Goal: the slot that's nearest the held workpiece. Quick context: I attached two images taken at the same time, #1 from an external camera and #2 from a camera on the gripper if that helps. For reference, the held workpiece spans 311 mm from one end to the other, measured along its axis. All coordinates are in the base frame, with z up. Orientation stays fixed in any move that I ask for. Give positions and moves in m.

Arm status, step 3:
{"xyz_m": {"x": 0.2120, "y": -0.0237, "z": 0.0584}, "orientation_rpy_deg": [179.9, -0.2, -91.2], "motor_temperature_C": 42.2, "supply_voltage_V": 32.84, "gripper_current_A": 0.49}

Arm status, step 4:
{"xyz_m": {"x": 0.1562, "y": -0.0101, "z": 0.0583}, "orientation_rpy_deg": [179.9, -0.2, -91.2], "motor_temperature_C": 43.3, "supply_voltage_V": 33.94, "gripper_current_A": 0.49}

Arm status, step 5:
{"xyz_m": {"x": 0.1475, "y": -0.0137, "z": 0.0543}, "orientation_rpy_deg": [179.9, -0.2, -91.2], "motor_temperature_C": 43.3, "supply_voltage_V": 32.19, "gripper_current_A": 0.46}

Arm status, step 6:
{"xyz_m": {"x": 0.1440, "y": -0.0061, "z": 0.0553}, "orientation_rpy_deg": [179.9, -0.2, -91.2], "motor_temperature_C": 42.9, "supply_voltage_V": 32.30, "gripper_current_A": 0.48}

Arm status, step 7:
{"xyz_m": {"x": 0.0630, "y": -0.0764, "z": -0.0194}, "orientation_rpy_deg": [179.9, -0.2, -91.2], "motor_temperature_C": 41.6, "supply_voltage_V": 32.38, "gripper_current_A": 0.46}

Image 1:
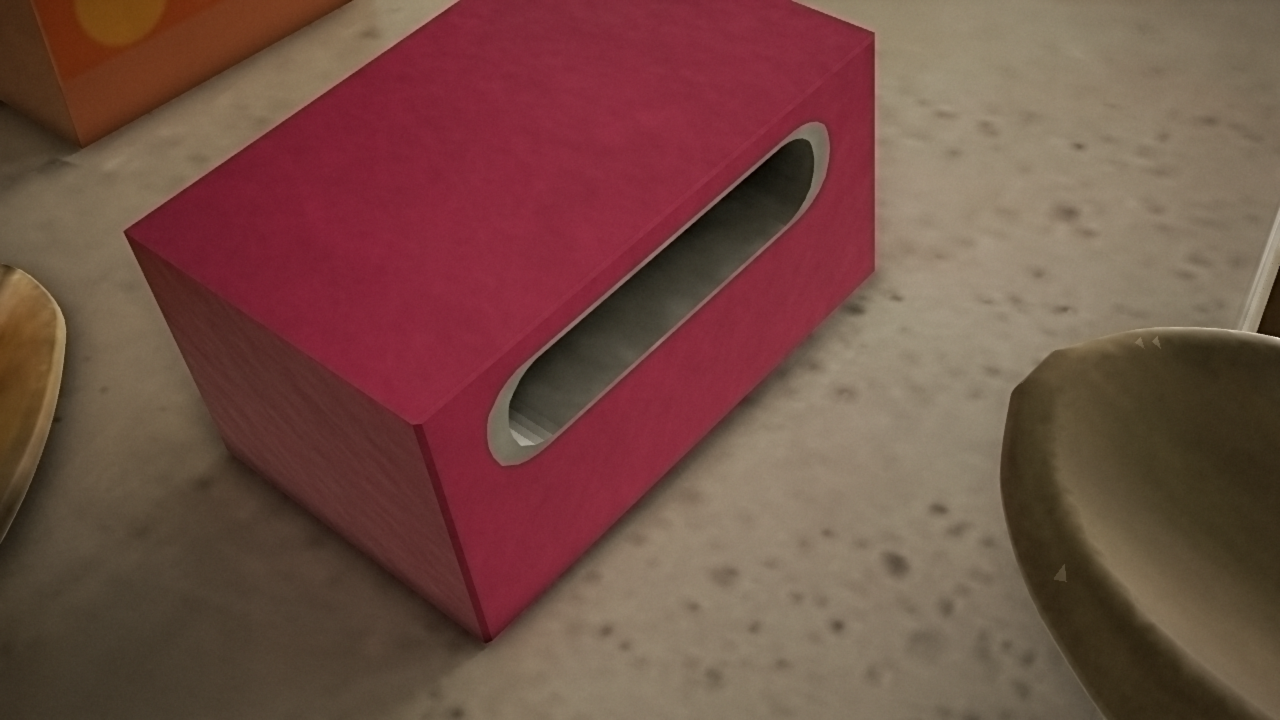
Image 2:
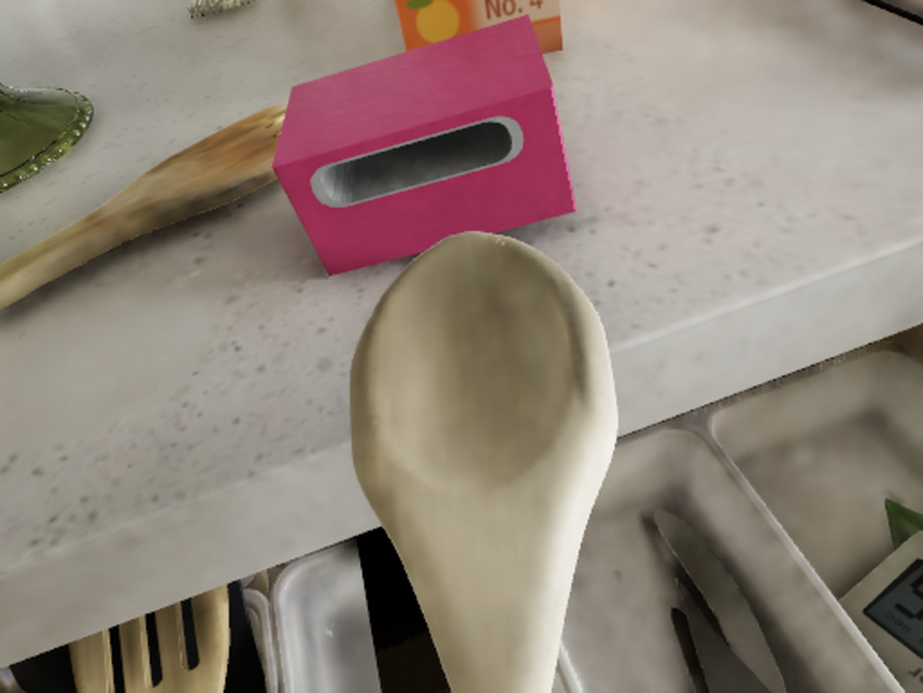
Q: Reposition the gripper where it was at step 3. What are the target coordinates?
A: {"x": 0.2120, "y": -0.0237, "z": 0.0584}
